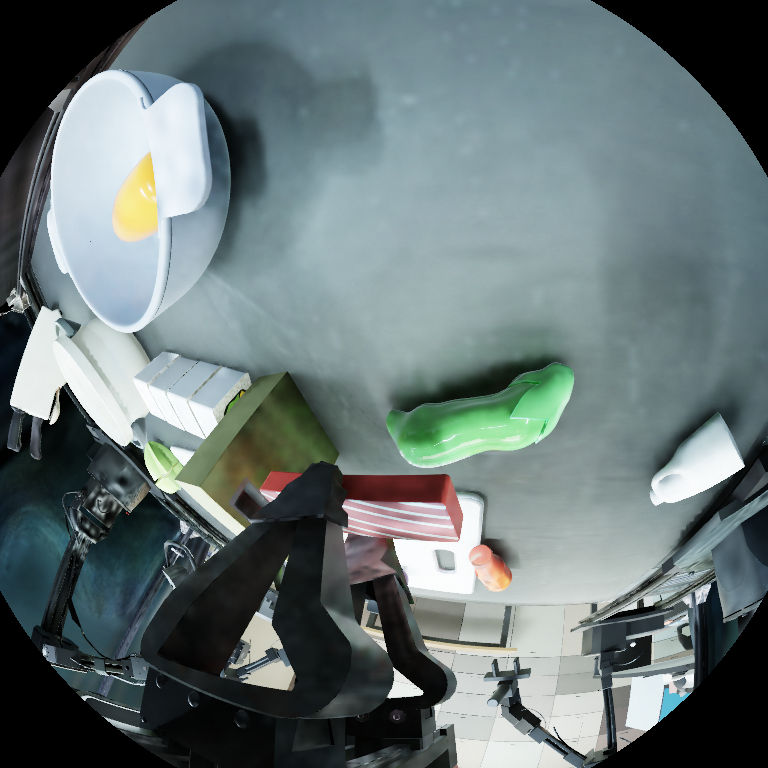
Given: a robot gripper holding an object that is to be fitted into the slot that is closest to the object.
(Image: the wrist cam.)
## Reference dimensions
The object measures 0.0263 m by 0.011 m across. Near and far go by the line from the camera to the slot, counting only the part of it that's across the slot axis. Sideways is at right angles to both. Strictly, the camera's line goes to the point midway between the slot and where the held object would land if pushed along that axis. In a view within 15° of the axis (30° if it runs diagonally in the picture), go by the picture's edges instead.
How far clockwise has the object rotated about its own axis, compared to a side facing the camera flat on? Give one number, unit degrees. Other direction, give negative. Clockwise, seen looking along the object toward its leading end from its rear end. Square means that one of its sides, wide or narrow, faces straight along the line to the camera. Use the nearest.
31
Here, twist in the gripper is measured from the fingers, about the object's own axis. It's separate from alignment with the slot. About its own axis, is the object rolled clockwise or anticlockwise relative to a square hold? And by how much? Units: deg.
1° clockwise
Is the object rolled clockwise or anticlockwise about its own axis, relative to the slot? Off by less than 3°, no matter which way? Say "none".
none
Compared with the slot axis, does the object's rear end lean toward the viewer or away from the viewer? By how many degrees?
1° toward
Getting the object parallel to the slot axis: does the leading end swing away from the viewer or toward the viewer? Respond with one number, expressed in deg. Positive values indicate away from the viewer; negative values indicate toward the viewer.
-1
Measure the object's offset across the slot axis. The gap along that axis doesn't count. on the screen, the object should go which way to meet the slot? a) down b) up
a
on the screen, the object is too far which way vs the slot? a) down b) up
b
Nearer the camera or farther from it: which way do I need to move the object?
Farther from it.
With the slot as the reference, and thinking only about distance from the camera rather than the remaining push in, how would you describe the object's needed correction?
Further from the camera
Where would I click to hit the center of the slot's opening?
[258, 510]
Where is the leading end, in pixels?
[281, 498]
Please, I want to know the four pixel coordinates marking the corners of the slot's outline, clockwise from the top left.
[248, 482], [280, 514], [269, 536], [233, 504]
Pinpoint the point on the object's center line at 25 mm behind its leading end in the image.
[324, 504]
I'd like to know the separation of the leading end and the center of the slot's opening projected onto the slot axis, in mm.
19.5
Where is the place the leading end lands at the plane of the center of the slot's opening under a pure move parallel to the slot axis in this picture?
[253, 493]
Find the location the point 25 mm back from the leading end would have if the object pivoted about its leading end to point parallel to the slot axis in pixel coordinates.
[325, 504]
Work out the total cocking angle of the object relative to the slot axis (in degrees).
1
